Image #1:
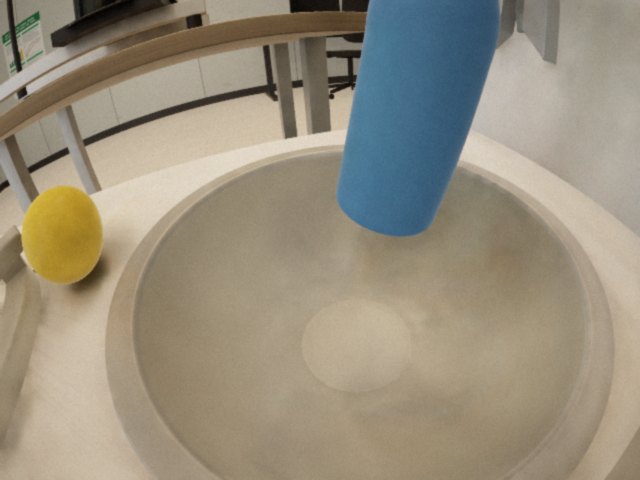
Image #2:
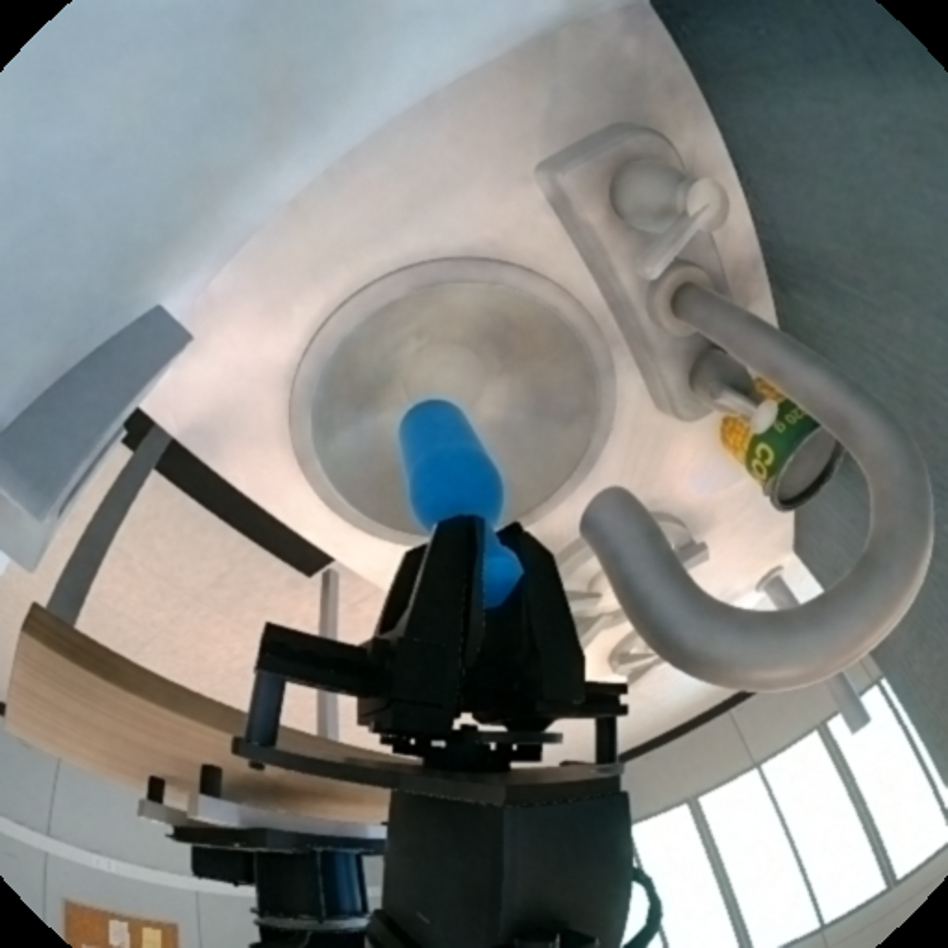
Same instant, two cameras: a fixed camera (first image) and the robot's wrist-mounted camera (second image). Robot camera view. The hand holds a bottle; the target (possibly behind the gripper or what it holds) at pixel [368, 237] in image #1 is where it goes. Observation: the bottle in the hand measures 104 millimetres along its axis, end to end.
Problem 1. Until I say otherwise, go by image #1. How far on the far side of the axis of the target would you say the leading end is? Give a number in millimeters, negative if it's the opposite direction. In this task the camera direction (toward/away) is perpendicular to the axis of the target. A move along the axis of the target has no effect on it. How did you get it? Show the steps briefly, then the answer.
Image #1: leading end at (385, 203), target at (368, 237)
Image #2: leading end at (433, 432), target at (461, 431)
Let g be the gap along the axis, d the offset away from image #1's camera, and s the offset to the right in image #1
s ≈ 4.6 mm
In image #1 it looks 10.9 mm out along the axis: 0.78 g + 0.62 d - 0.02 s = 10.9
In image #2 it looks -12.1 mm across the axis (right is positive): -0.99 d + 0.15 s = -12.1
Solving: g = 3.8 mm, d = 12.9 mm
Answer: 12.9

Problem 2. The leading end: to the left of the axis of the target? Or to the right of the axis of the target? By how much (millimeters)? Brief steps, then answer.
Leading end at (385, 203), target at (368, 237)
Gap along the axis ≈ 3.8 mm
Pushed straight in, it lands at (384, 213)
Its miss has a component of 14.9 px to the right
Scale that way ≈ 3.23 px/mm
Offset = 14.9 / 3.23 = 4.6 mm
Answer: 4.6 mm right

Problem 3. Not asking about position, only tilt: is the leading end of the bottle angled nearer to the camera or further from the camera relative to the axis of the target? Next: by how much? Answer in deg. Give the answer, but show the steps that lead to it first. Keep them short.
If it were straight, the bottle would be seen about 58° from end-on
It's seen about 56° from end-on
Its rear end leans 58 - 56 = 2° nearer to the camera, so its leading end points further from the camera
Answer: 2° further

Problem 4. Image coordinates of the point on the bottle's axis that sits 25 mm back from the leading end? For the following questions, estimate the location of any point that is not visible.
(406, 131)

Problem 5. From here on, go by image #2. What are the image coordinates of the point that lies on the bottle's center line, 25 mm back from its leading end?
(441, 454)

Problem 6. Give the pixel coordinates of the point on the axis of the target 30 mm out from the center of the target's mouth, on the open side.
(473, 470)

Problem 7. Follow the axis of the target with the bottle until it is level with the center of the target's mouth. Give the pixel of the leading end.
(432, 428)

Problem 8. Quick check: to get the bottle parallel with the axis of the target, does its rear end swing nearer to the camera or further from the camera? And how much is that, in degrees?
11° further
